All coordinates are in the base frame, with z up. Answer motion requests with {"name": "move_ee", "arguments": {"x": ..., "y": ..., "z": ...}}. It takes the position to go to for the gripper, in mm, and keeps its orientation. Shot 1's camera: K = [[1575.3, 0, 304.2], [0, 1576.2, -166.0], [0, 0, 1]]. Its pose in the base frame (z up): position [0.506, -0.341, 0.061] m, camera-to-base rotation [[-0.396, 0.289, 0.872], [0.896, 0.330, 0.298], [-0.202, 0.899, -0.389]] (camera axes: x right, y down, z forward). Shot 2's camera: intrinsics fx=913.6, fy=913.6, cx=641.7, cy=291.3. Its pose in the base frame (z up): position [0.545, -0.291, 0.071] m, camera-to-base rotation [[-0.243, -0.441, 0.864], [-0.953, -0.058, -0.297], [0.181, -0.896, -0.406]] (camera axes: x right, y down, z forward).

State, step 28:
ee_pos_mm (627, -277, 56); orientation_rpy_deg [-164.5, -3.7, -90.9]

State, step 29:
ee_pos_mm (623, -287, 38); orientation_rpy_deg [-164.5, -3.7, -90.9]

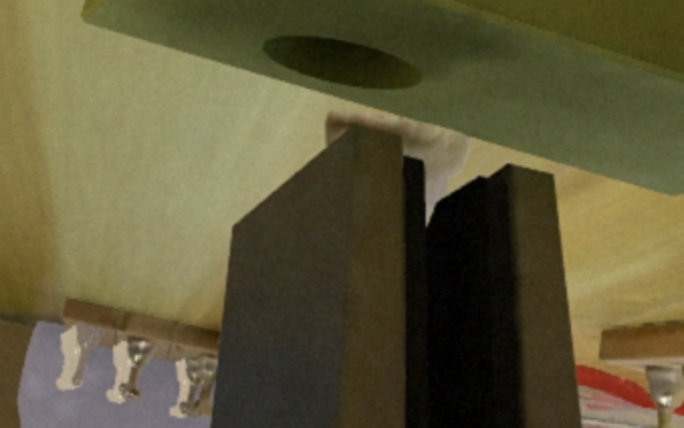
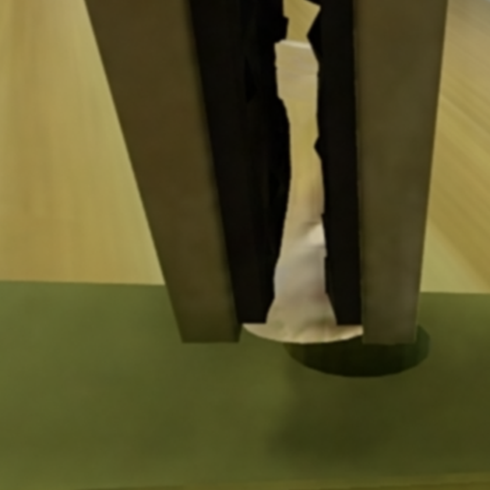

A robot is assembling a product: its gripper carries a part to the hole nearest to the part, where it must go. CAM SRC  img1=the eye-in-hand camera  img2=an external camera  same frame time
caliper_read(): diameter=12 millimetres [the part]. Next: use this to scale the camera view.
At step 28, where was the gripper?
(627, -277, 56)
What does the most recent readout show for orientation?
[-164.5, -3.7, -90.9]
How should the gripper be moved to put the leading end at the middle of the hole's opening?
{"name": "move_ee", "arguments": {"x": 628, "y": -291, "z": 33}}
